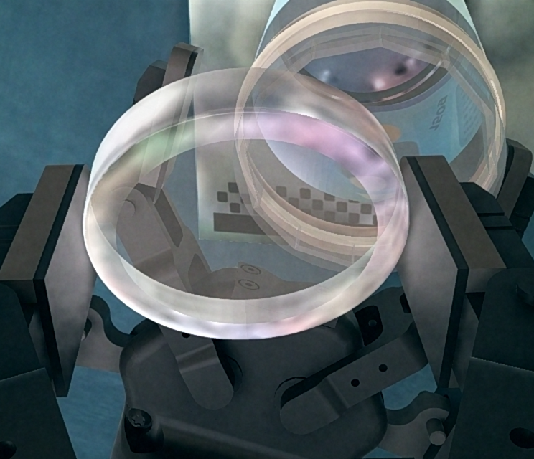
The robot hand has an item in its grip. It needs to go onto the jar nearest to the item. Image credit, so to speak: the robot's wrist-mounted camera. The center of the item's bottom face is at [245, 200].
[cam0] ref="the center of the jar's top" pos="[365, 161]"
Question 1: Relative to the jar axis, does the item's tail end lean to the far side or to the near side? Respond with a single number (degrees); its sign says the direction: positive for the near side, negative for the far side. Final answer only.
-11

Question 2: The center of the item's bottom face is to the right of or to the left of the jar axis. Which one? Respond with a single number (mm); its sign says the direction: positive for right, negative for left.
-21.2

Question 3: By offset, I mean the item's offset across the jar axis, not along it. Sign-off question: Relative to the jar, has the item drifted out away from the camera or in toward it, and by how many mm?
Out away from the camera, 3.0 mm

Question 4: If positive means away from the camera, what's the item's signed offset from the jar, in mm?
+3.0 mm

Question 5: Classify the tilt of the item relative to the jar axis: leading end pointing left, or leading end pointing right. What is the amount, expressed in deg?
10 deg left

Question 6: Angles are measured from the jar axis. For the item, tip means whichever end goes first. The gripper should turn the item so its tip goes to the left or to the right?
So the tip goes to the right.

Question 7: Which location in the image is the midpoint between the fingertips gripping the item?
[245, 213]

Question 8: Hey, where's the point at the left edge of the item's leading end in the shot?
[90, 199]

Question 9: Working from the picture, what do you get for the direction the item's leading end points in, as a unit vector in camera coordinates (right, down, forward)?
[-0.02, -0.70, 0.71]

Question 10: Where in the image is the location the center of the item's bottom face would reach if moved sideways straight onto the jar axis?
[365, 200]

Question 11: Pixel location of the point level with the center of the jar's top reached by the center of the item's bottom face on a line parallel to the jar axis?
[255, 161]

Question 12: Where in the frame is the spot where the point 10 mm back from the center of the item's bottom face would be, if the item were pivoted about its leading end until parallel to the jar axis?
[237, 229]
